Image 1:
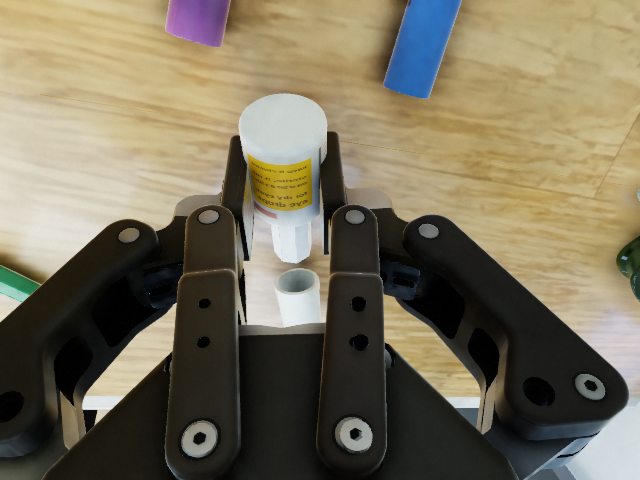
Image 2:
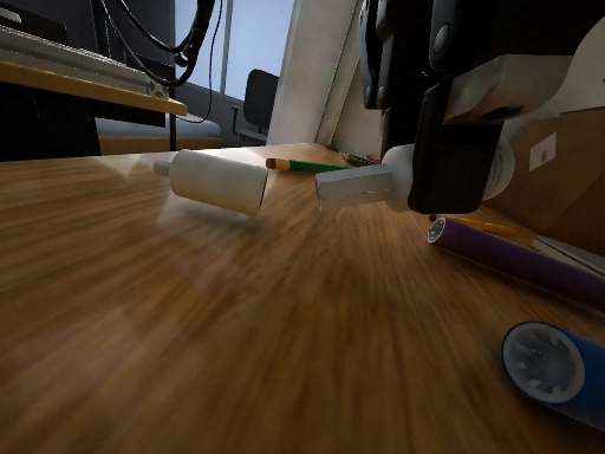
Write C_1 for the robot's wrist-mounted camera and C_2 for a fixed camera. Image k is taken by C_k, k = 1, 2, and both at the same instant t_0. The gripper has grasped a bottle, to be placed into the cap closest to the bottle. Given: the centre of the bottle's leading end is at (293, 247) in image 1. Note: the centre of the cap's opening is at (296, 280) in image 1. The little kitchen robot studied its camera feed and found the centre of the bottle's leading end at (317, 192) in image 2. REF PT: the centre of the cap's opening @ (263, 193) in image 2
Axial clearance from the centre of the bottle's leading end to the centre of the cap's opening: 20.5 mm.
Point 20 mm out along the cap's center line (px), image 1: (291, 241)
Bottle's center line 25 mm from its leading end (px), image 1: (289, 208)
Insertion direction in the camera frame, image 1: [0.09, 0.85, 0.51]
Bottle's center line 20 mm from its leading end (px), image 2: (368, 185)
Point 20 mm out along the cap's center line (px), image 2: (312, 206)
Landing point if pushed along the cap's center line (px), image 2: (266, 178)
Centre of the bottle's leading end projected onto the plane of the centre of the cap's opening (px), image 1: (298, 288)
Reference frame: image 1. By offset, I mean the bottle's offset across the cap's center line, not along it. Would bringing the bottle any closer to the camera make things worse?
Yes
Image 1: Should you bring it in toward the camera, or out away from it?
Out away from it
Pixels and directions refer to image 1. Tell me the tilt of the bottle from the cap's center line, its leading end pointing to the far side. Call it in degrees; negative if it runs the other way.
+24
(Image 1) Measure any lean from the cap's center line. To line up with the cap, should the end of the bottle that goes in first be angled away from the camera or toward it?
toward
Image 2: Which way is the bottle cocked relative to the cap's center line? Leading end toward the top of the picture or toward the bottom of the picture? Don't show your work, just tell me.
Down
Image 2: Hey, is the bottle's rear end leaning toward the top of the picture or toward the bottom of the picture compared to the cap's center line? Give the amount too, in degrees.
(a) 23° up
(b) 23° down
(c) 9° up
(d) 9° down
a
